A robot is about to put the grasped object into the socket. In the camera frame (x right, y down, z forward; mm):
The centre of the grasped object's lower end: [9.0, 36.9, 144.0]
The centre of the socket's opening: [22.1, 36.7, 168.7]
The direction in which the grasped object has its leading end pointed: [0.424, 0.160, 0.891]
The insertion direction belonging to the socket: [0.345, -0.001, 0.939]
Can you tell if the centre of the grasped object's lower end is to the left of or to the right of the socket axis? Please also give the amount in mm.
Left, 3.8 mm

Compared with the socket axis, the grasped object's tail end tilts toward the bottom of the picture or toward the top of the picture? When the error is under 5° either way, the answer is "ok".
Up

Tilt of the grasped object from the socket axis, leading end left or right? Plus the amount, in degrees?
Right, 5°
